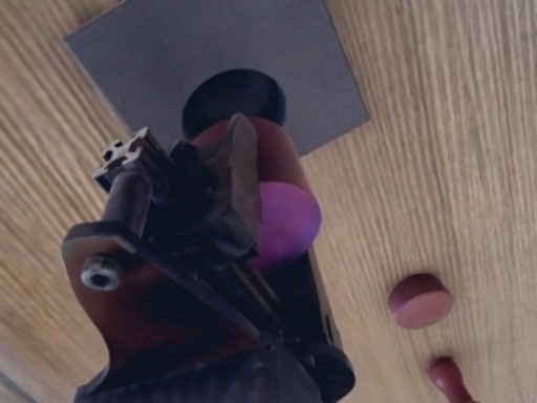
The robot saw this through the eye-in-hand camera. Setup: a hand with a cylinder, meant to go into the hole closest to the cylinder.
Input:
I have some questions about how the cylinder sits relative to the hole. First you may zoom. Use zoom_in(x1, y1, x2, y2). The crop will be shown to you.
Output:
zoom_in(130, 30, 360, 260)
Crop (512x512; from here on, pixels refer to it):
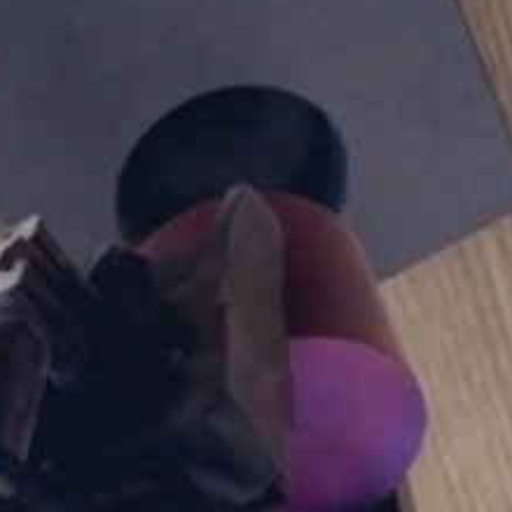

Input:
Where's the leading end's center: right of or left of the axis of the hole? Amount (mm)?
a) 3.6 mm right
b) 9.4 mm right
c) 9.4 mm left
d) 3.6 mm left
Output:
d

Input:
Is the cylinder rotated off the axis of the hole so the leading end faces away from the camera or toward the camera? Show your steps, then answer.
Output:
Leading end at (239, 294)
10 mm back along its center line: (247, 328)
If it were straight, that would be at (245, 322)
The difference has a component of 5.7 px away from the camera
At about 5.78 px/mm, that's 5.7 / 5.78 = 1.0 mm
Its tail end leans asin(1.0 / 10) = 6° that way, so its leading end points toward the camera
Answer: Toward

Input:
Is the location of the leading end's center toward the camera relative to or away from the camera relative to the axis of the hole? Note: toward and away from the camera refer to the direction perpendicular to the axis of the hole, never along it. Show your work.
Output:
Leading end at (239, 294), hole at (234, 195)
Gap along the axis ≈ 35.4 mm
Pushed straight in, it lands at (220, 216)
Its miss has a component of 17.4 px away from the camera
Scale that way ≈ 4.95 px/mm
Offset = 17.4 / 4.95 = 3.5 mm
Answer: Away

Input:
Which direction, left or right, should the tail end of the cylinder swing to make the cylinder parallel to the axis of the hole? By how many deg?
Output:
0°

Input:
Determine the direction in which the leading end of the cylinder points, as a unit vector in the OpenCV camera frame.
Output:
[-0.18, -0.58, 0.79]
